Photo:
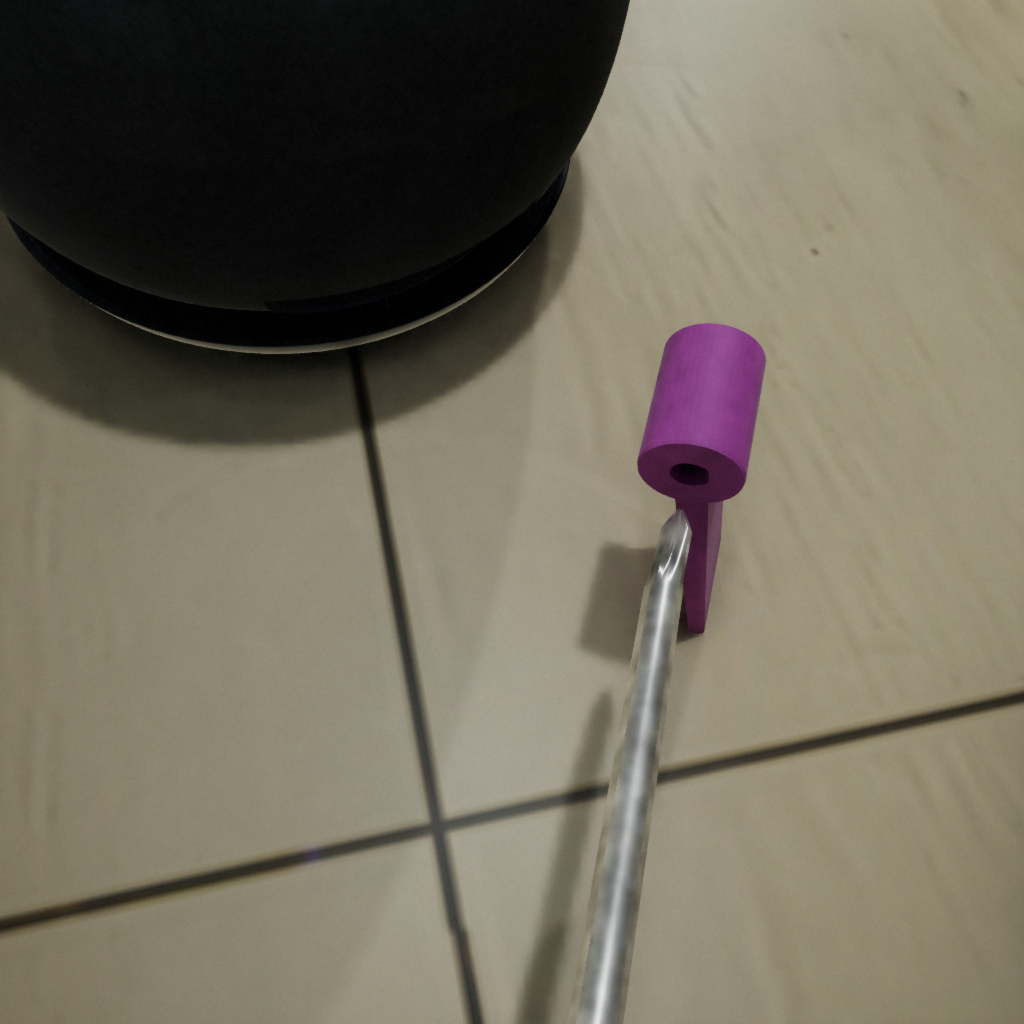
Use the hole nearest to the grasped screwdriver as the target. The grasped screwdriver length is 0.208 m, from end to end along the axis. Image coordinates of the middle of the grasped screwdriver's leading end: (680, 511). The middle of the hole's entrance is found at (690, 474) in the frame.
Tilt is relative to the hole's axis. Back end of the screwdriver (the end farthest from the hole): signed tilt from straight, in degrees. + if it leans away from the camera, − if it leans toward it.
-12°
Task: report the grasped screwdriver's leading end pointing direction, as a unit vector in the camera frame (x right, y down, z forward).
[0.24, -0.73, 0.64]
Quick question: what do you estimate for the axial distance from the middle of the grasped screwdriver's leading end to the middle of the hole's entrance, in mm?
7.0 mm
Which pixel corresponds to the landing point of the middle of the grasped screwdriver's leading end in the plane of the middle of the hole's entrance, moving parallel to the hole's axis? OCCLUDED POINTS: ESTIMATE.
(687, 474)
